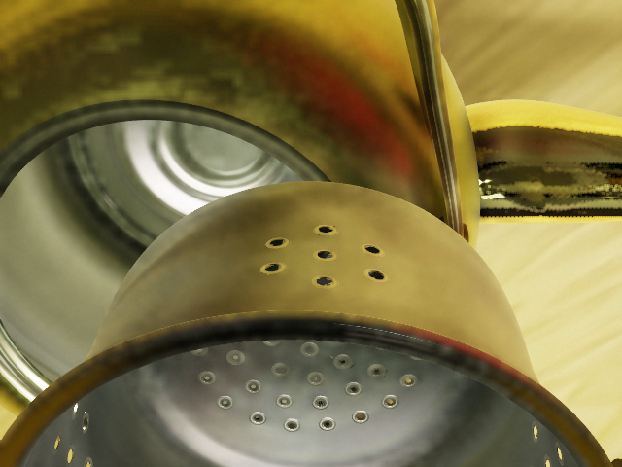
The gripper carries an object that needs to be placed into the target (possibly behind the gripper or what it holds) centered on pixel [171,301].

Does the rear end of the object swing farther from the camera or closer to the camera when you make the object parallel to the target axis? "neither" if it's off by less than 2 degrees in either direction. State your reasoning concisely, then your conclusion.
If it were straight, the object would be seen about 38° from end-on
It's seen about 38° from end-on
Its rear end leans 38 - 38 = 0°
Answer: neither

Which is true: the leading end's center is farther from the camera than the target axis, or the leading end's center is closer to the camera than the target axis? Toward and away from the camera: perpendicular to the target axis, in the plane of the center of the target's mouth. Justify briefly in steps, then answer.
Leading end at [311, 347], target at [171, 301]
Gap along the axis ≈ 17.2 mm
Pushed straight in, it lands at [312, 290]
Its miss has a component of 33.4 px closer to the camera
Scale that way ≈ 4.37 px/mm
Offset = 33.4 / 4.37 = 7.6 mm
Answer: Closer
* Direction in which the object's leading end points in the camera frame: [0.02, -0.49, 0.87]
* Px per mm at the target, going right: 5.3
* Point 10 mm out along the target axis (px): [161, 333]
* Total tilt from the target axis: 1 degree
